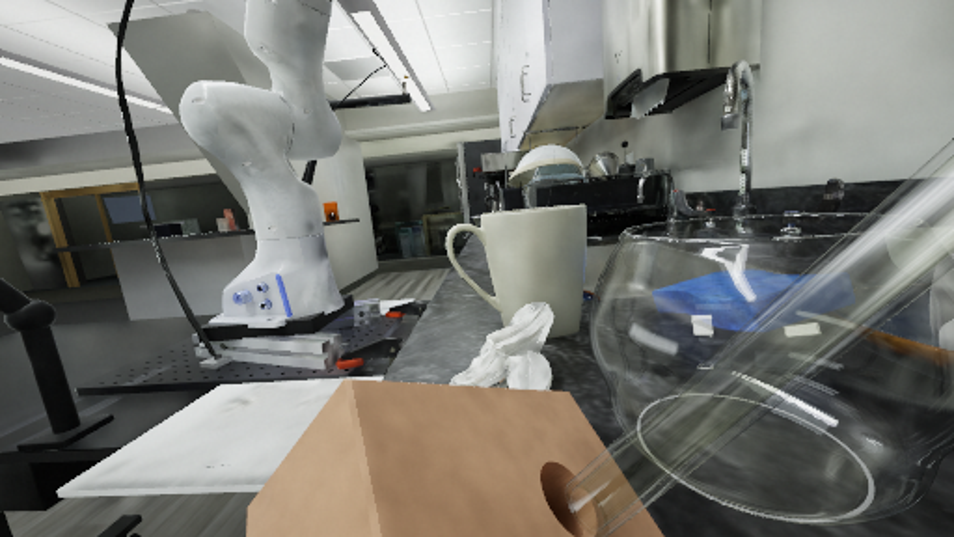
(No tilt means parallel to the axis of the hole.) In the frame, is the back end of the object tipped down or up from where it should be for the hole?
up
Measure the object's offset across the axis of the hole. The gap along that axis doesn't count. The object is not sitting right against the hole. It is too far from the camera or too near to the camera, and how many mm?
Too far from the camera, by 2.0 mm.
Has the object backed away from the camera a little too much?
Yes
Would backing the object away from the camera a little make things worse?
Yes
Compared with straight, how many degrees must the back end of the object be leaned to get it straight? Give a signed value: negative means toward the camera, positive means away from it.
+2°
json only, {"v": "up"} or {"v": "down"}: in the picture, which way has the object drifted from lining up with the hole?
{"v": "down"}
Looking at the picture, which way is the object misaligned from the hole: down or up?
Down
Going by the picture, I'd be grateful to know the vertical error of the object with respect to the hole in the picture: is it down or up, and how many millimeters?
Down, 3.0 mm
